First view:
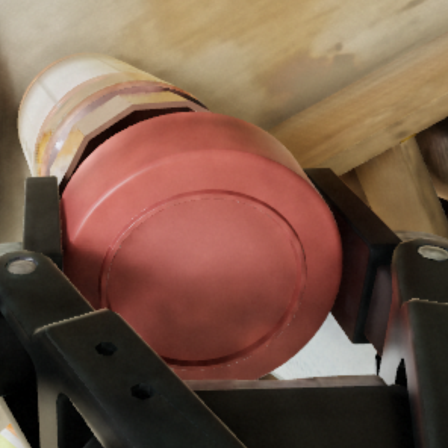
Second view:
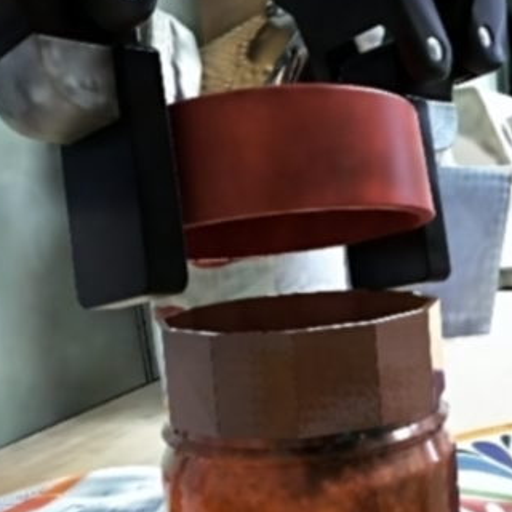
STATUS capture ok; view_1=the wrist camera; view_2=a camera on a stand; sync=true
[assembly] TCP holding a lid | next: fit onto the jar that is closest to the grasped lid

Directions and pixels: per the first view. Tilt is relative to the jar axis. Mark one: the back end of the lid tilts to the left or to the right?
left
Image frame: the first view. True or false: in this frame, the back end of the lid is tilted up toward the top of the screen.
False
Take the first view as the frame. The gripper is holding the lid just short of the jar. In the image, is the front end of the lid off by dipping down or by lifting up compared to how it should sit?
up
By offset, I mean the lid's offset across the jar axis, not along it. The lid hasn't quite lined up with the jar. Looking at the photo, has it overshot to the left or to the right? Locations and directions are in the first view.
It has overshot to the right.
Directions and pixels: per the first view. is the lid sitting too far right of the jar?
yes
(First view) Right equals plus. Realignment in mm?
-1.1 mm
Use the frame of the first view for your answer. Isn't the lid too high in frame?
No
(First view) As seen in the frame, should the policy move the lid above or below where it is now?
Above
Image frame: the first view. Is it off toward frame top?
No
